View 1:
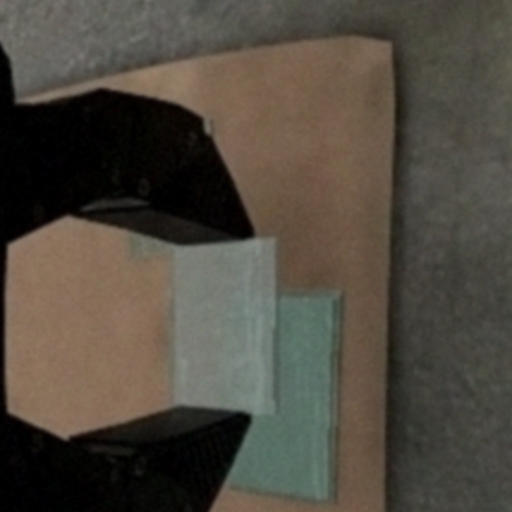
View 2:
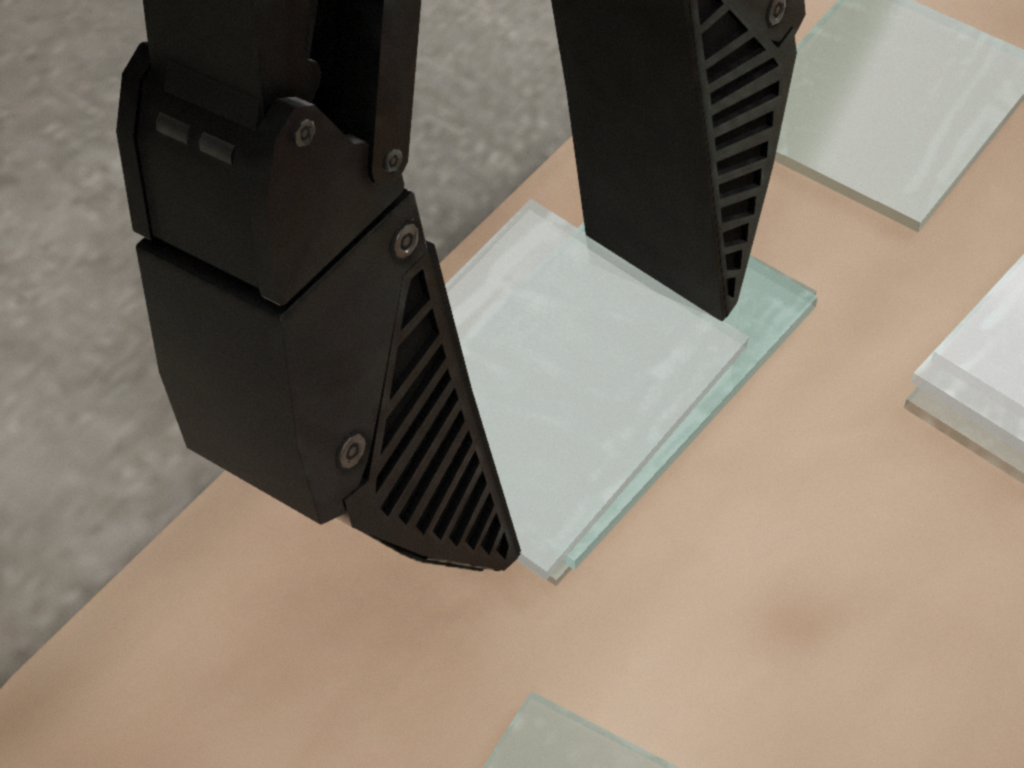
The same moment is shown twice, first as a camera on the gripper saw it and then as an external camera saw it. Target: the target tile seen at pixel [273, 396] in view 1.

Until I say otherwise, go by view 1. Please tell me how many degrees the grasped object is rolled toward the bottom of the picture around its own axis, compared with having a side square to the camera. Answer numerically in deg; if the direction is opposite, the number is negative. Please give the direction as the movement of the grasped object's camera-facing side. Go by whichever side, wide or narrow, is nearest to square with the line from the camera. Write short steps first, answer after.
Across its leading end, its midline runs from (224, 409) to (225, 242)
Square to the camera, that would run from (225, 409) to (223, 242)
So it's rolled about 1° toward the bottom of the picture
So: 1
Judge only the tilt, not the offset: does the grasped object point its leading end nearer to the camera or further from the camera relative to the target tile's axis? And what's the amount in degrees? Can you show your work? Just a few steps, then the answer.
If it were straight, the grasped object would be seen about 34° from end-on
It's seen about 38° from end-on
Its tail end leans 38 - 34 = 4° further from the camera, so its leading end points nearer to the camera
So: nearer, 4 degrees
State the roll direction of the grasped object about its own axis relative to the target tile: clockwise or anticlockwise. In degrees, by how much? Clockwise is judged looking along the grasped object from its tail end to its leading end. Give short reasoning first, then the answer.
Across its leading end, its midline runs from (224, 409) to (225, 242)
Matched to the target tile, that would run from (222, 409) to (227, 242)
So it's rolled about 2° anticlockwise
So: anticlockwise, 2 degrees
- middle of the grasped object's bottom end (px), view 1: (223, 326)
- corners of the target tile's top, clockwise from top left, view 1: (224, 295), (334, 298), (328, 502), (222, 484)
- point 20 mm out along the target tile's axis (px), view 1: (244, 403)
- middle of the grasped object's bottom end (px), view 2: (537, 383)
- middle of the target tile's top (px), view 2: (601, 357)
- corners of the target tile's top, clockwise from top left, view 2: (371, 422), (623, 180), (820, 295), (575, 563)
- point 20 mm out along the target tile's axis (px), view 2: (603, 287)
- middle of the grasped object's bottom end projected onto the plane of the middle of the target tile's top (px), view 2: (538, 468)
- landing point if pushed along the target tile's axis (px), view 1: (261, 325)
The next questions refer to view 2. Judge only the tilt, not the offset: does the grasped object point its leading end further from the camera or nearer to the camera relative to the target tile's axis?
further
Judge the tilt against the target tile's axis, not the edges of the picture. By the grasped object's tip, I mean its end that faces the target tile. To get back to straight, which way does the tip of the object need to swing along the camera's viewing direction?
Toward the camera
